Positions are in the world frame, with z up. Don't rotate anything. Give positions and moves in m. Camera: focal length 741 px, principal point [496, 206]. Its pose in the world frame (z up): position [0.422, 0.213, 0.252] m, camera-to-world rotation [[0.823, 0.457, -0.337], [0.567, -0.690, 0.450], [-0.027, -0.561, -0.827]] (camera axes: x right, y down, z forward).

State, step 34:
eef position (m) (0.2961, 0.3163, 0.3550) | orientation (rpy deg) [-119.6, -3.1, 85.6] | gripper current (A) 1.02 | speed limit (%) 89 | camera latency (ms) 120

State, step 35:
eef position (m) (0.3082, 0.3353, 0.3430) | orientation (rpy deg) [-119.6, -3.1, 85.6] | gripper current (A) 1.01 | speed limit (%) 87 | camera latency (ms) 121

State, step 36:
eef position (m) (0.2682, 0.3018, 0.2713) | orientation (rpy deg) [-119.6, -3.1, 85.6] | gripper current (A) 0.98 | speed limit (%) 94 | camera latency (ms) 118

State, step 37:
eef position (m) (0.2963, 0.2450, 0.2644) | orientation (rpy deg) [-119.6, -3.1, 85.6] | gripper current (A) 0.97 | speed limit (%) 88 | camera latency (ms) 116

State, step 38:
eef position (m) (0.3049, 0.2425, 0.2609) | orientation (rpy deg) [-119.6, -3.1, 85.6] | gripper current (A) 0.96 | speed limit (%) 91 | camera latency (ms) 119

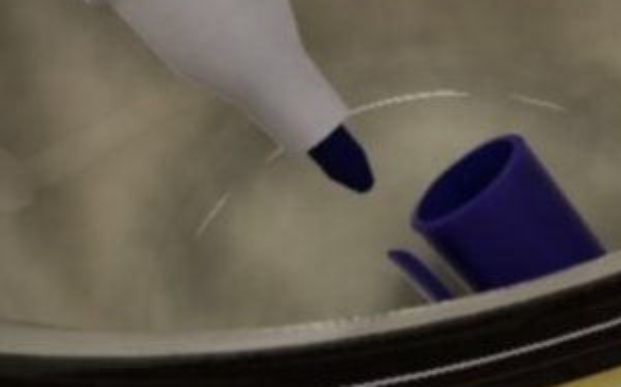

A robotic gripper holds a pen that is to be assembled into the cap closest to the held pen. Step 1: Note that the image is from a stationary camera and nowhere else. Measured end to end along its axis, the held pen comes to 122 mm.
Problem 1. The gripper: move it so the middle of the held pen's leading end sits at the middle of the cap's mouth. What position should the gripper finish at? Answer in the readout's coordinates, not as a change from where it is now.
(0.3099, 0.2514, 0.2564)
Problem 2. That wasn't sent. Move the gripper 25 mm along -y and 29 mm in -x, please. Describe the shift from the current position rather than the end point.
(-0.0290, -0.0250, 0.0000)
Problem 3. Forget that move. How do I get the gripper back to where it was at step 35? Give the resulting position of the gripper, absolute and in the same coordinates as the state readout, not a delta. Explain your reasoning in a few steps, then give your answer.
Now at (0.3049, 0.2425, 0.2609)
Move by (0.0033, 0.0928, 0.0821)
x: 0.3049 + 0.0033 = 0.3082
y: 0.2425 + 0.0928 = 0.3353
z: 0.2609 + 0.0821 = 0.3430
=> (0.3082, 0.3353, 0.3430)
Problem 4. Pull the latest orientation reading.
[-119.6, -3.1, 85.6]
